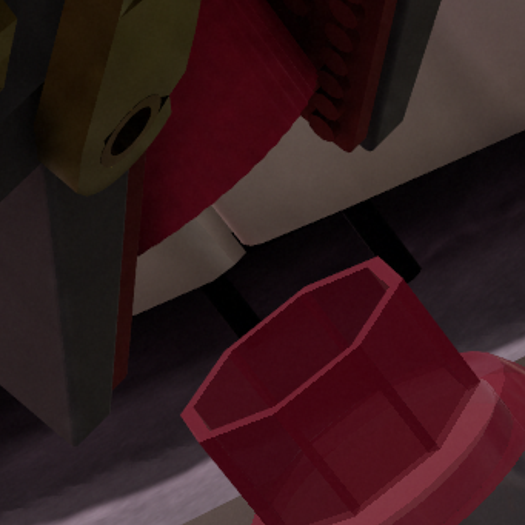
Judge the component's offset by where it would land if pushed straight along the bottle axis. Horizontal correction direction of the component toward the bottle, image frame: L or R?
L
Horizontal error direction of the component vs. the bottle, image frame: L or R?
R
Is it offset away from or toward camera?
Toward
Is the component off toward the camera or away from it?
toward
